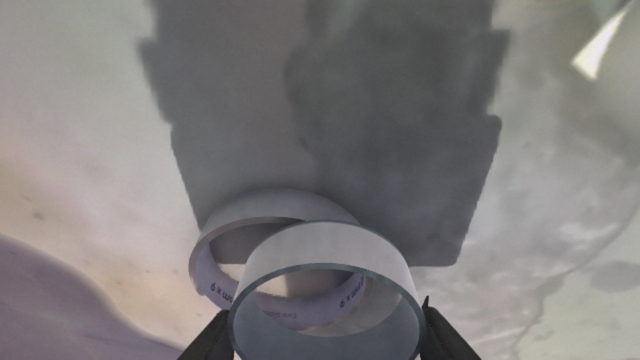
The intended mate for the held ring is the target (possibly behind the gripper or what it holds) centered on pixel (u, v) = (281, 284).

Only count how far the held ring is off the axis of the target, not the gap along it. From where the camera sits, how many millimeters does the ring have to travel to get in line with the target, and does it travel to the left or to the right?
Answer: 17.2 mm, to the left
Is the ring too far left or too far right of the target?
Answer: right
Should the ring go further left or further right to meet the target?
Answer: left
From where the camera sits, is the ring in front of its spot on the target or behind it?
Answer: in front
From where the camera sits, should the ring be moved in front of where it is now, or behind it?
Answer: behind
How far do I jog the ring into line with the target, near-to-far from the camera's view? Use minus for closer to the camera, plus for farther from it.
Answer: +9.7 mm
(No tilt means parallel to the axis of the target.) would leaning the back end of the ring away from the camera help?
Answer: yes
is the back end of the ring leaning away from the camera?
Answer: no
